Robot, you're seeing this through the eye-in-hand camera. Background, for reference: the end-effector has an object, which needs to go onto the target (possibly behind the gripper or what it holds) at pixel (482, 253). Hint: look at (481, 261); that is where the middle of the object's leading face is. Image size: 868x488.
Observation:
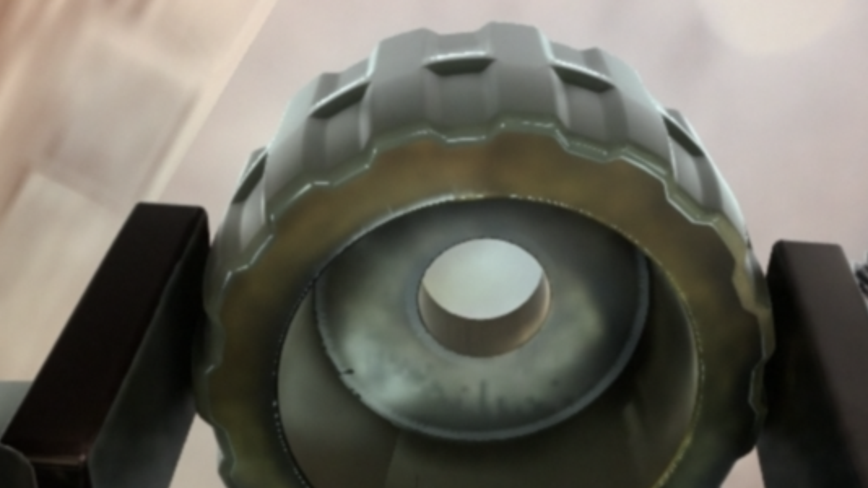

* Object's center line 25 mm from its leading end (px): (490, 368)
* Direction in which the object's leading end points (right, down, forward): [-0.10, -0.35, 0.93]
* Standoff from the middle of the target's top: 3.0 mm
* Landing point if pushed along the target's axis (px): (481, 249)
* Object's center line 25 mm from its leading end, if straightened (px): (485, 379)

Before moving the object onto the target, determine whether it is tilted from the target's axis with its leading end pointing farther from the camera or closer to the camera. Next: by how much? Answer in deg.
Farther, 3°

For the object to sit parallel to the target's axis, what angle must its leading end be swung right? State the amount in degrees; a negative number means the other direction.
1

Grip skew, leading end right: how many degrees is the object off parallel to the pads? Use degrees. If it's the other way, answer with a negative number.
-4
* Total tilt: 3°
